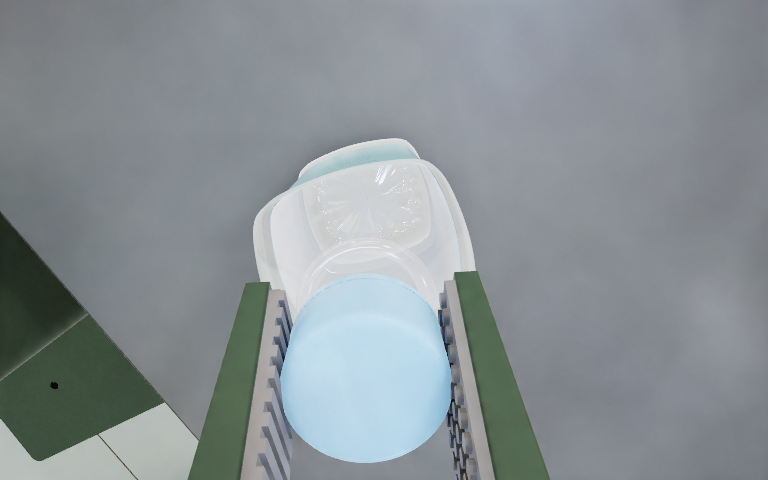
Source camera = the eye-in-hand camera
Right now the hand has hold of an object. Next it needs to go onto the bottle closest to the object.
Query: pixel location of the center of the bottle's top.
[367, 306]

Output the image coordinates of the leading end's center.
[366, 342]

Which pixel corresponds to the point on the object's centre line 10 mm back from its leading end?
[366, 367]

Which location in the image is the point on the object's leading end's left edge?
[291, 342]

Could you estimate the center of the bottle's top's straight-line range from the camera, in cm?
12.2 cm

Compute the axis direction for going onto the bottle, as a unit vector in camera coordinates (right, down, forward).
[-0.03, -0.25, 0.97]

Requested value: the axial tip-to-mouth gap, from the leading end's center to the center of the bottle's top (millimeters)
14

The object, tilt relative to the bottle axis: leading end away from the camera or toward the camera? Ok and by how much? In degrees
3° toward

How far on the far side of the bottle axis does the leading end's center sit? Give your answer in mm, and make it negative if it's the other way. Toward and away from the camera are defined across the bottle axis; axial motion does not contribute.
2

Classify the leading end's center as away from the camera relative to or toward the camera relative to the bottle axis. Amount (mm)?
2 mm away
